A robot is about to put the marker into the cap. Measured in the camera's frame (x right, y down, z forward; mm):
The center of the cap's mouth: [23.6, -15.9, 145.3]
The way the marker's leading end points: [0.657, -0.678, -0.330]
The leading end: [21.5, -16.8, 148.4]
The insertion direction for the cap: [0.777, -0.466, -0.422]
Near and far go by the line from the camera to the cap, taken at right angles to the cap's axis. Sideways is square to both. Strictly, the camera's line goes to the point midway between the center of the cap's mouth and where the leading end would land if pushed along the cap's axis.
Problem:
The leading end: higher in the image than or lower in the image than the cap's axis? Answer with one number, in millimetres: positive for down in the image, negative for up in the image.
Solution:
-1.8

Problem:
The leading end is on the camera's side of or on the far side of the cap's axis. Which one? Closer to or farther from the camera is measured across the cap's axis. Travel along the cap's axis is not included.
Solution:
far side

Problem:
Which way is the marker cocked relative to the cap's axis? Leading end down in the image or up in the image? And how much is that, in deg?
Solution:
14° up

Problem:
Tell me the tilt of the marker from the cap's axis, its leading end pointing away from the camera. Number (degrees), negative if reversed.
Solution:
5
